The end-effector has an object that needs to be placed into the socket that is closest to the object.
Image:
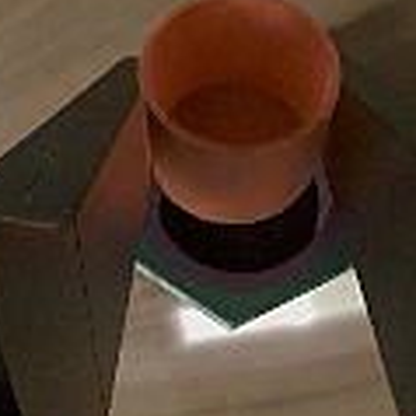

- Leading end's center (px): (233, 150)
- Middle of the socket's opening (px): (242, 185)
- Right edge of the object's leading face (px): (315, 156)
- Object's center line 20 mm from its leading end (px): (238, 84)
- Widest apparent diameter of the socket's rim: 179 px
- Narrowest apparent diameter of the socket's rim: 169 px
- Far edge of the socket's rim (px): (249, 103)
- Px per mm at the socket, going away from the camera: 5.4
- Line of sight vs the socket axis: 15°

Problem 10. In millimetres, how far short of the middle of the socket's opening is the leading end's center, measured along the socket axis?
Hard to tell when looking along the axis: roughly 5 to 18 mm. A look from the side would settle it.

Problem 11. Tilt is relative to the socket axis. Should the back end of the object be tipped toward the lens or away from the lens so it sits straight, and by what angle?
Toward the lens, 11°

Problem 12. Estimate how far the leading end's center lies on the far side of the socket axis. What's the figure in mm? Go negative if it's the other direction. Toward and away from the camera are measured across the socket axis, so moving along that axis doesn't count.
4.3

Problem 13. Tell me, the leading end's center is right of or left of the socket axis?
Left

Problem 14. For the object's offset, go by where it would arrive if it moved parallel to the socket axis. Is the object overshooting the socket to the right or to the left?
left
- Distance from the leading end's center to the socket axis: 4.8 mm
